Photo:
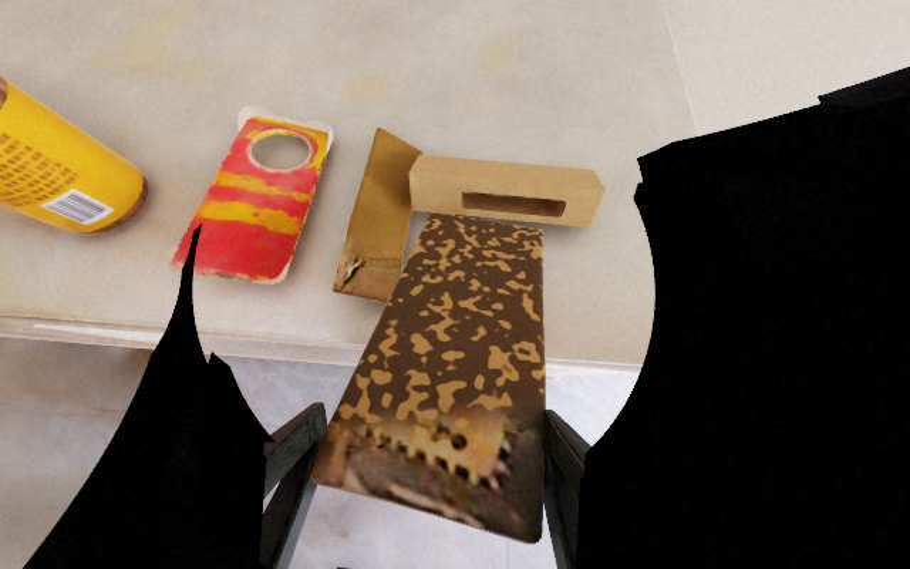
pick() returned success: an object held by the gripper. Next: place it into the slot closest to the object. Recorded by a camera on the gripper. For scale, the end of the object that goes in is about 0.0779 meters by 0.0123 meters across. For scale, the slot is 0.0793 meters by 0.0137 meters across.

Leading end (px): (484, 225)
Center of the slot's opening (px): (511, 204)
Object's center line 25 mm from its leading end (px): (479, 248)
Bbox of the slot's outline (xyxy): [458, 191, 567, 217]
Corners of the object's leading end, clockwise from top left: (431, 210), (543, 228), (538, 240), (431, 223)
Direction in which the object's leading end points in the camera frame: [0.21, -0.72, 0.66]
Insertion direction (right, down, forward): [0.11, -0.68, 0.72]
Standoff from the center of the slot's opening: 29.3 mm
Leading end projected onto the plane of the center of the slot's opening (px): (486, 205)
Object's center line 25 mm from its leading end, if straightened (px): (483, 246)
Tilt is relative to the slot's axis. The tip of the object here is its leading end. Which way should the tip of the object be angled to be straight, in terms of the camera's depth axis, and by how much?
Away from the camera, 3°
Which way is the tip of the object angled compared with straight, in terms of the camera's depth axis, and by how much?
Toward the camera, 3°
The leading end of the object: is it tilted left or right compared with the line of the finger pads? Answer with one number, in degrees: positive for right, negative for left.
12
